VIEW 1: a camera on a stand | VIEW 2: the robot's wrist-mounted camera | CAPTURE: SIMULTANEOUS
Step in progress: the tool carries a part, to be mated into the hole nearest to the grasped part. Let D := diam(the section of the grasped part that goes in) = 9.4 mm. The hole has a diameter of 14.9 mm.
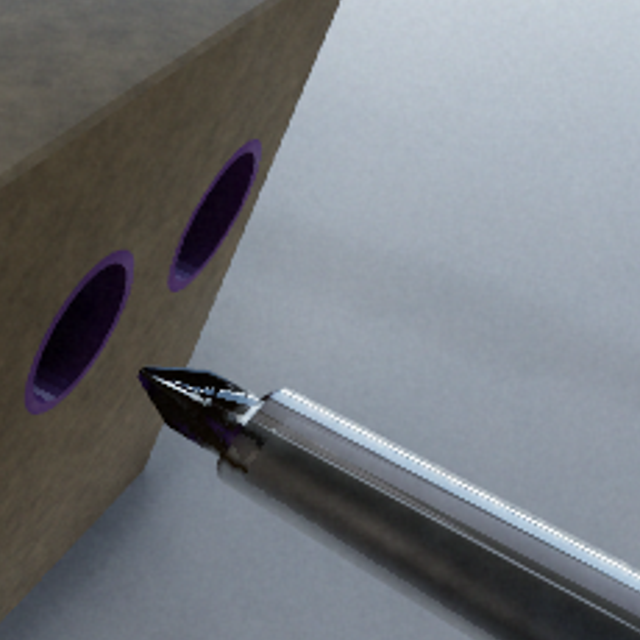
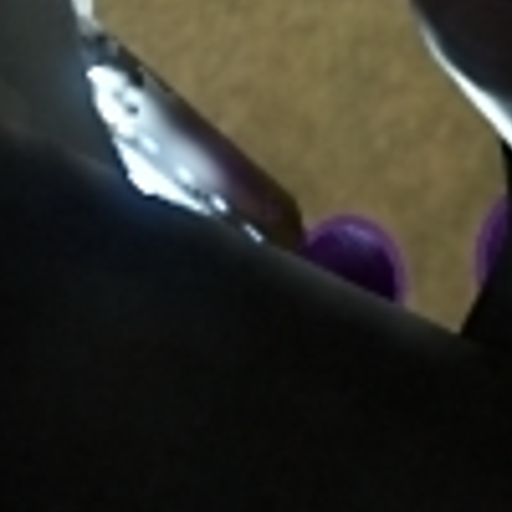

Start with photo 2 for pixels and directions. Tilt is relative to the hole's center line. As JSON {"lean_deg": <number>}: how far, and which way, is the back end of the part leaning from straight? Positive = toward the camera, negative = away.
{"lean_deg": 9}
